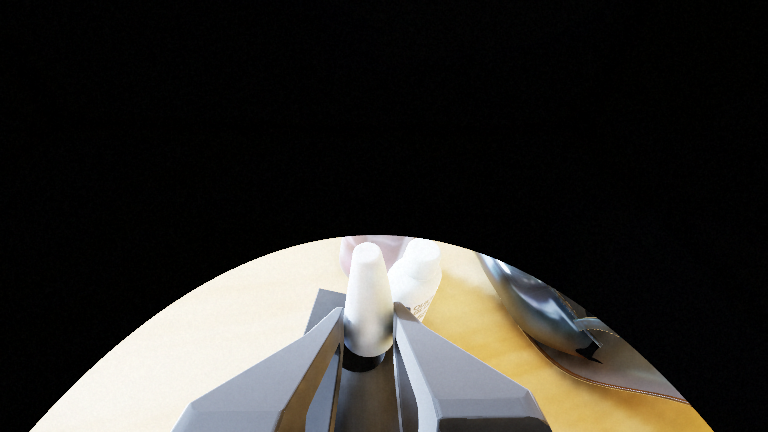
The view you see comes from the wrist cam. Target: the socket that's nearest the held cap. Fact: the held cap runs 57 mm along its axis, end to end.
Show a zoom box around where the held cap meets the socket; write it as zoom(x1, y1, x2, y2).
zoom(270, 200, 500, 430)
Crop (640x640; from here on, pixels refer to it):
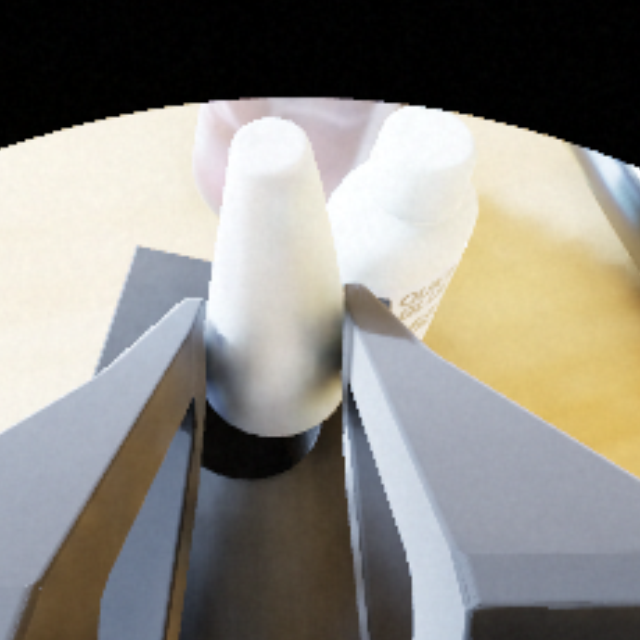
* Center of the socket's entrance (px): [245, 405]
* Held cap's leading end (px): [275, 367]
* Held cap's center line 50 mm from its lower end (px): [271, 178]
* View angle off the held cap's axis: 24.8°
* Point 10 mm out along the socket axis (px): [254, 371]
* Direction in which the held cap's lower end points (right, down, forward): [-0.02, 0.70, 0.71]
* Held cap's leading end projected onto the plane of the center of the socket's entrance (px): [271, 380]
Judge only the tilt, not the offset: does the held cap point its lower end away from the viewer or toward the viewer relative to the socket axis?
Away
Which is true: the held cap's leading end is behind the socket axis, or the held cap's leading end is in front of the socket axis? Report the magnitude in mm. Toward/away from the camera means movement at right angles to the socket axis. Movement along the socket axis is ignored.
Behind, 5.5 mm
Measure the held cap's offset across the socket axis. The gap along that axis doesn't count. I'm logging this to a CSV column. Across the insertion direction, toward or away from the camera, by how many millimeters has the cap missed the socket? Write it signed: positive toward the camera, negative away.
-5.5
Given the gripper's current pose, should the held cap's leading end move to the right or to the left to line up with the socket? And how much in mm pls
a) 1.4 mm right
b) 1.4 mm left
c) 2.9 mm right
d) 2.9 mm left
d
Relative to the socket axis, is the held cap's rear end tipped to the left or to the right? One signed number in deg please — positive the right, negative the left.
-8.2
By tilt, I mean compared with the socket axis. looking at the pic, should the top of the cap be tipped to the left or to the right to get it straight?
right
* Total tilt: 11.7°
